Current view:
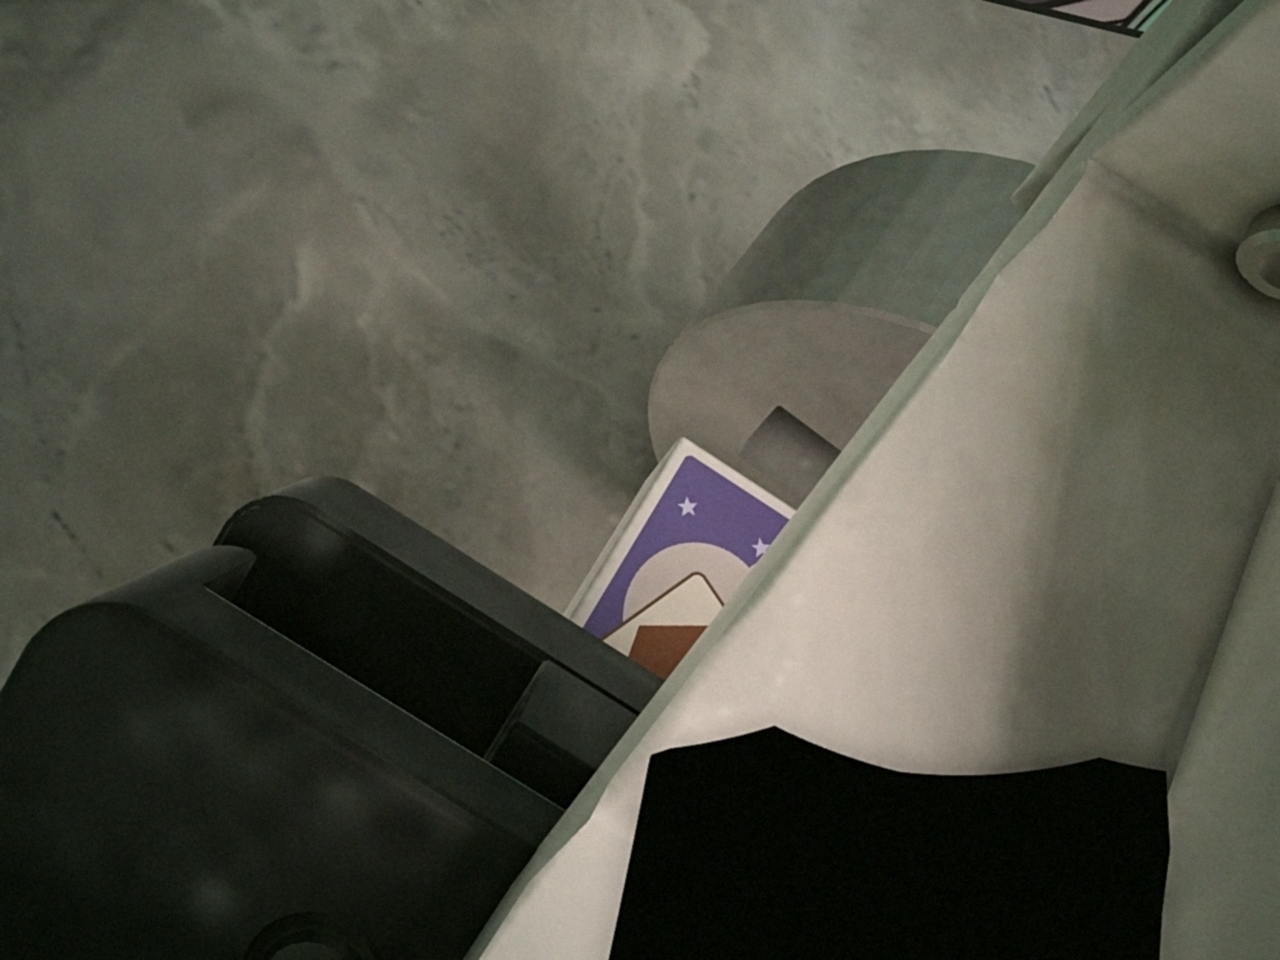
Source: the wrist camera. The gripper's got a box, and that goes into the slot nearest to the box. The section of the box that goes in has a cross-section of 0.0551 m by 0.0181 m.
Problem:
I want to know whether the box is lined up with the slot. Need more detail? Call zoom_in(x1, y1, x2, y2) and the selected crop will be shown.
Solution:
zoom_in(540, 230, 1170, 860)
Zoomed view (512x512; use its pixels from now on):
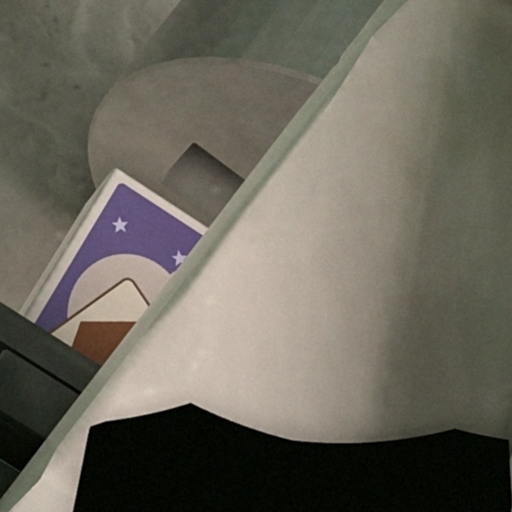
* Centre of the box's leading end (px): (222, 262)
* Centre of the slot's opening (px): (284, 243)
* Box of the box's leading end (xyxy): [87, 163, 369, 352]
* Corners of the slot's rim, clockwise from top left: (193, 141), (422, 312), (366, 337), (158, 181)
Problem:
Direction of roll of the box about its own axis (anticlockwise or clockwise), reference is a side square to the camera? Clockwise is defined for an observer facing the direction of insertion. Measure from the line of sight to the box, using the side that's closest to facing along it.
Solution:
Clockwise
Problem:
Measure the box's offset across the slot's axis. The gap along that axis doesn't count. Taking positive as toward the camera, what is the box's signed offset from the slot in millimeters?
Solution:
+10.9 mm
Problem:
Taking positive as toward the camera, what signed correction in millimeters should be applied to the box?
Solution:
-10.9 mm
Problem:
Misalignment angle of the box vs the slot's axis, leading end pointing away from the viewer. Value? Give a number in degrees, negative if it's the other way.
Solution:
-2
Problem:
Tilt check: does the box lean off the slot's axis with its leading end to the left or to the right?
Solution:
Left
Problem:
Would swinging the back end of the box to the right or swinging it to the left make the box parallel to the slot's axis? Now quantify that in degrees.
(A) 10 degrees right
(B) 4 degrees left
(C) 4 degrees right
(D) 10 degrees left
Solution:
B
